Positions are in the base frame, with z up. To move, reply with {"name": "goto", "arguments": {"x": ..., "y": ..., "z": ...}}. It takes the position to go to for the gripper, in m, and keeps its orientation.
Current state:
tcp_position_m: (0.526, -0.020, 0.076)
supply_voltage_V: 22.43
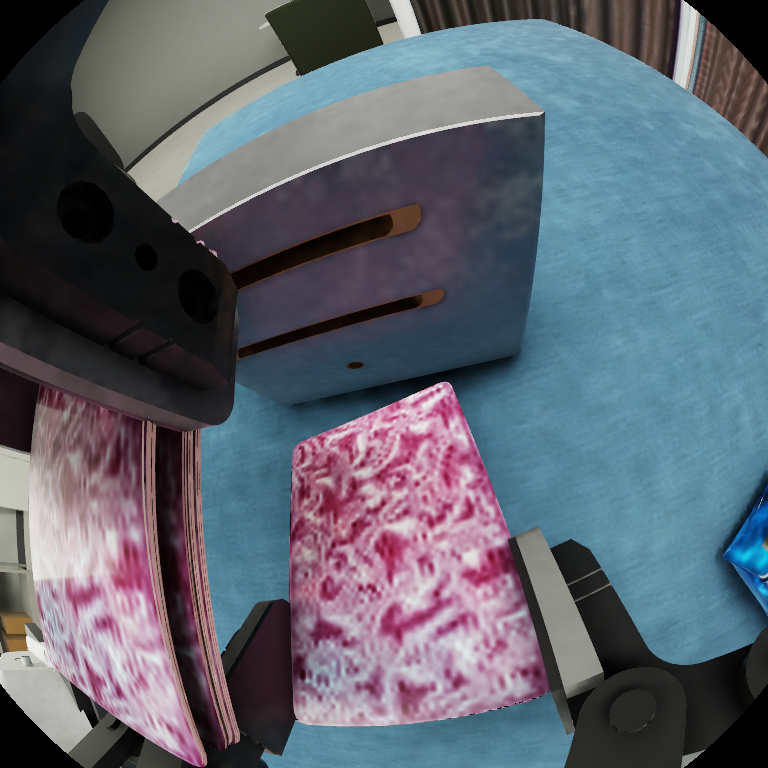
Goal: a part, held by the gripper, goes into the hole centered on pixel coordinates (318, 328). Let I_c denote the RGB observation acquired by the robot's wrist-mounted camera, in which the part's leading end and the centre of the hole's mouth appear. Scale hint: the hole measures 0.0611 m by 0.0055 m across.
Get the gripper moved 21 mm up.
{"name": "goto", "arguments": {"x": 0.526, "y": -0.020, "z": 0.097}}
